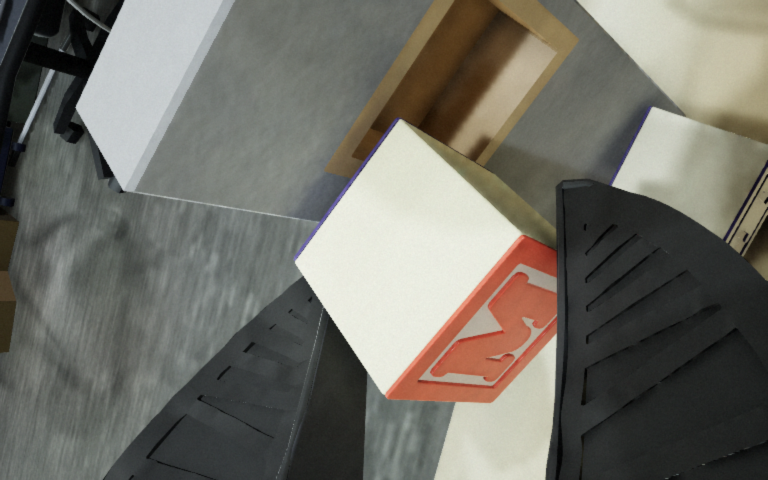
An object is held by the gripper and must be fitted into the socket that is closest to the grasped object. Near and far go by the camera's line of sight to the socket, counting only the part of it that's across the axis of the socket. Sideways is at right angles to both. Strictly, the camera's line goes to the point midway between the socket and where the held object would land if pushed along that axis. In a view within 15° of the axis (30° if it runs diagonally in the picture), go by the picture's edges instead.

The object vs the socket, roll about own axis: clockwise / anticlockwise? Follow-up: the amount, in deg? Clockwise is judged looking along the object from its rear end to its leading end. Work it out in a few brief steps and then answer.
Across its leading end, its midline runs from (350, 274) to (449, 146)
Matched to the socket, that would run from (354, 275) to (446, 144)
So it's rolled about 4° clockwise
So: 4 degrees clockwise
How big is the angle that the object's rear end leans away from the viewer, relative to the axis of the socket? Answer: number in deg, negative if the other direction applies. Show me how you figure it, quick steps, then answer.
If it were straight, the object would be seen about 58° from end-on
It's seen about 52° from end-on
Its rear end leans 58 - 52 = 6° toward the viewer, so its leading end points away from the viewer
So: -6
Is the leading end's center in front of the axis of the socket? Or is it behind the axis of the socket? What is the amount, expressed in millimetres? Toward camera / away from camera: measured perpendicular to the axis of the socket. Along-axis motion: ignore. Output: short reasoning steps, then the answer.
Leading end at (398, 212), socket at (461, 100)
Gap along the axis ≈ 6.8 mm
Pushed straight in, it lands at (376, 189)
Its miss has a component of 1.0 px toward the viewer
Scale that way ≈ 3.23 px/mm
Offset = 1.0 / 3.23 = 0.3 mm
So: 0.3 mm in front
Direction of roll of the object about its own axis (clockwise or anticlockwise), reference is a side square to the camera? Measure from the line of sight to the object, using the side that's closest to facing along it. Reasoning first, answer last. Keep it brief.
Across its leading end, its midline runs from (350, 274) to (449, 146)
Square to the camera, that would run from (336, 267) to (460, 157)
So it's rolled about 17° anticlockwise
So: Anticlockwise
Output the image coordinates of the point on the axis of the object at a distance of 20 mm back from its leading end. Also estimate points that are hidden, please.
(465, 288)
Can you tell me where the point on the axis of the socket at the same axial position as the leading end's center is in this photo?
(486, 121)
